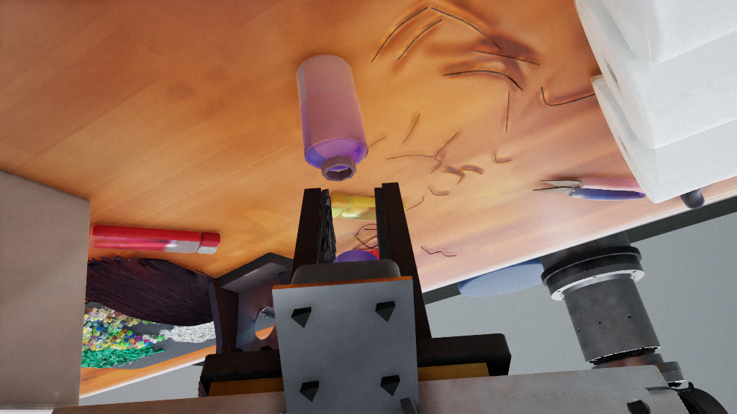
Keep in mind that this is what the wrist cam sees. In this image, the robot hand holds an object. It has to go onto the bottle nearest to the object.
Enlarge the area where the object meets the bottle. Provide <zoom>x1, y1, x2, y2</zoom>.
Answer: <zoom>270, 130, 440, 300</zoom>
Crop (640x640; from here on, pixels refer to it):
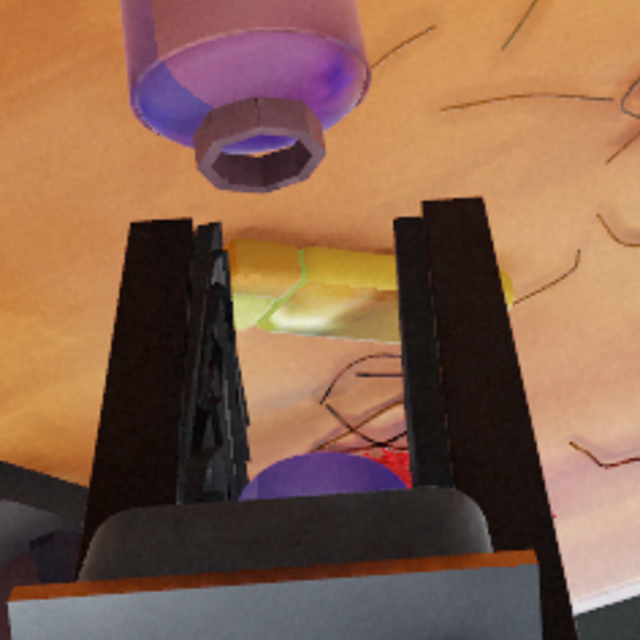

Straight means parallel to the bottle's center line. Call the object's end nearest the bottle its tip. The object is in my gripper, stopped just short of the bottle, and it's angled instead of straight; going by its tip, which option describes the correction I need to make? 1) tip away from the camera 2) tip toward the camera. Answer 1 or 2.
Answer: 2

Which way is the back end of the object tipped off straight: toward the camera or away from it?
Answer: The back end is tipped toward the camera.
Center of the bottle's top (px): (262, 161)

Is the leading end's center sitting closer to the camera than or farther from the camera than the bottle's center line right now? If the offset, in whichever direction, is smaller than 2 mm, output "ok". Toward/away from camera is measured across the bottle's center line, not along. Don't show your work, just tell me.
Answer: Farther

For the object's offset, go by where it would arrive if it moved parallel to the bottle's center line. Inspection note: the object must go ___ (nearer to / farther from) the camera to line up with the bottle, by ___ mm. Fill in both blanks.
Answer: Nearer to, 8.1 mm
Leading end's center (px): (325, 506)
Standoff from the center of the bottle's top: 35.9 mm
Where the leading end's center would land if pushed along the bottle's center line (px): (278, 197)
